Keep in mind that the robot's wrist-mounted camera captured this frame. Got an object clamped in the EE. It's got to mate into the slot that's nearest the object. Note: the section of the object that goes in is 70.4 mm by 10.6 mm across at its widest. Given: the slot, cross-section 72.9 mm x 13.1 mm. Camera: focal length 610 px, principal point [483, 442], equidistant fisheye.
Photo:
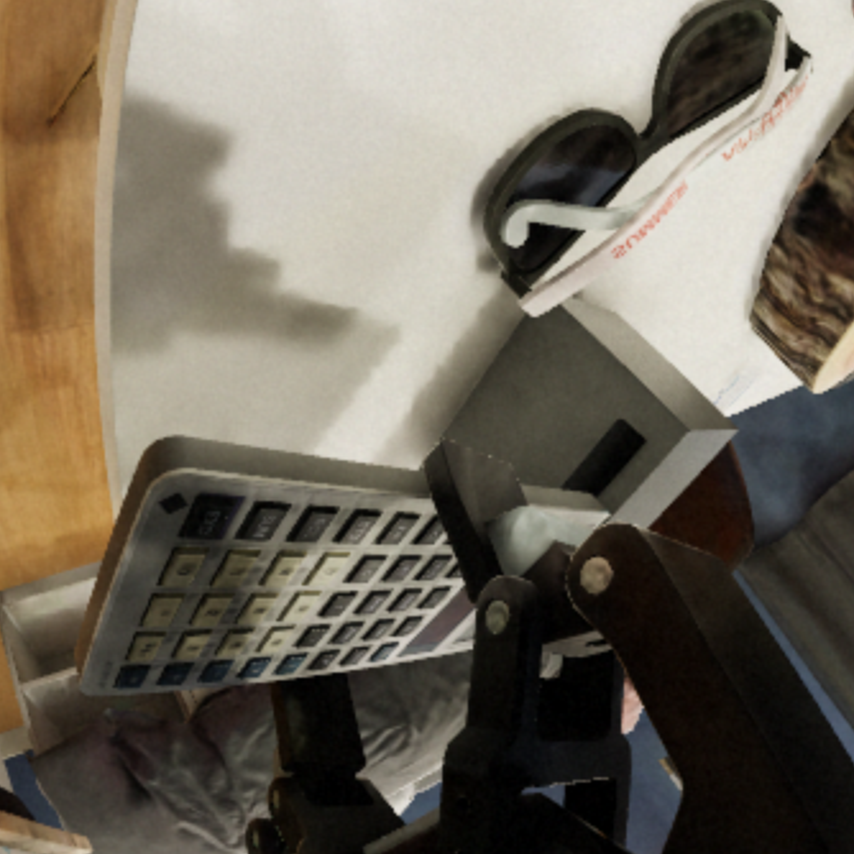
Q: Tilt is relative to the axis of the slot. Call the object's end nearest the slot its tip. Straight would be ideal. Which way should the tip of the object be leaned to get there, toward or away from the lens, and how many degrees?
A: Toward the lens, 3°
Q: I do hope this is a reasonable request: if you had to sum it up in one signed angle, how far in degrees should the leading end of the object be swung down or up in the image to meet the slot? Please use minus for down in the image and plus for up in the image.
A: +8°
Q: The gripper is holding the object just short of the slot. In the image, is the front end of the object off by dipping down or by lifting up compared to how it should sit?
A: down
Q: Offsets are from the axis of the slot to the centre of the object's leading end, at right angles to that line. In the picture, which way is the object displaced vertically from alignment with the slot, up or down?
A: Down
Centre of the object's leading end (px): [529, 575]
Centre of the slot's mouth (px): [571, 500]
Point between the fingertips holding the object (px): [363, 544]
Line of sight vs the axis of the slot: 32°
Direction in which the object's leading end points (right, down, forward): [0.62, 0.13, 0.77]
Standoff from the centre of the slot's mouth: 29.8 mm
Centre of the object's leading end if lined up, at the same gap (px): [523, 510]
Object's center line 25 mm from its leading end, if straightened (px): [480, 592]
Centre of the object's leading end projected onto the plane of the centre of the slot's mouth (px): [576, 559]
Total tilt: 9°
